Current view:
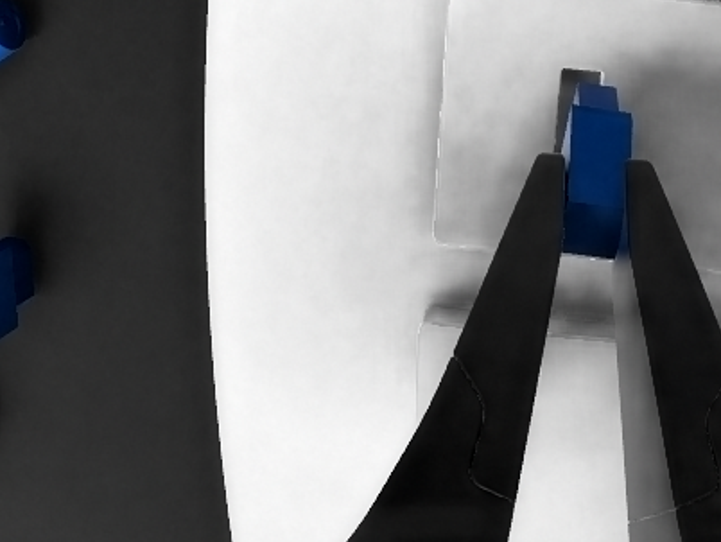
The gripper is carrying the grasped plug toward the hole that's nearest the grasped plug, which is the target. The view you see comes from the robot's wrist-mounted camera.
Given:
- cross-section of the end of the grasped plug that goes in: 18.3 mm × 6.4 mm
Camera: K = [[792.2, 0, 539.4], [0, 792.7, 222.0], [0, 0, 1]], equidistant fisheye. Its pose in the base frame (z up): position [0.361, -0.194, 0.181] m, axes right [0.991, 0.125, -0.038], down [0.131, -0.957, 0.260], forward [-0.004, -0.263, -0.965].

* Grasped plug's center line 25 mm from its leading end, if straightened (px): (590, 157)
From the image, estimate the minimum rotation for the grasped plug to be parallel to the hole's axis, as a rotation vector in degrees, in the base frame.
[-25, -4, 0]
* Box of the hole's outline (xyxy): [551, 67, 604, 179]
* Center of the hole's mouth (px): (577, 123)
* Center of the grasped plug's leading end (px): (586, 130)
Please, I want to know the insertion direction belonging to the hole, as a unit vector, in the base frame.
[0.00, 0.00, -1.00]
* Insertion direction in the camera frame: [0.04, -0.26, 0.96]
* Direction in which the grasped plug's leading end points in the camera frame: [0.02, -0.64, 0.77]
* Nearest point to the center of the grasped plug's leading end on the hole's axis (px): (577, 130)
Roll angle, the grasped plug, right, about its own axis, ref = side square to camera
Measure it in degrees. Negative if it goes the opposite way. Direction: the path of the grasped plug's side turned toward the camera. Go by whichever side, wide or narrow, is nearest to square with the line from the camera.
+13
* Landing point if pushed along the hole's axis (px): (586, 124)
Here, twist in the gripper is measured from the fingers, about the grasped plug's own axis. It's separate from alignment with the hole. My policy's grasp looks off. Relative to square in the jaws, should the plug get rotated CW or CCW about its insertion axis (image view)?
CCW
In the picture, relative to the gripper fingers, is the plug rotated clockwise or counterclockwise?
It's rotated clockwise.
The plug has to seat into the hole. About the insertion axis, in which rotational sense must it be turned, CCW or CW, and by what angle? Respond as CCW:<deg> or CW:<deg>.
CCW:4
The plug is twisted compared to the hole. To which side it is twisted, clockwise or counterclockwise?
Clockwise
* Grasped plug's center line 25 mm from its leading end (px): (591, 226)
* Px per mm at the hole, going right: 5.6
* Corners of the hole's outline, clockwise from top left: (561, 67), (604, 71), (592, 179), (551, 175)
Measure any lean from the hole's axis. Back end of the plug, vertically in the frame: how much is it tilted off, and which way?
25°, down
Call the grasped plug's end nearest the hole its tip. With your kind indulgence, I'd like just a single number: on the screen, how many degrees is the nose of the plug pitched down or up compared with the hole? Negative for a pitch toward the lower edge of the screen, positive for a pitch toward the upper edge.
+25°
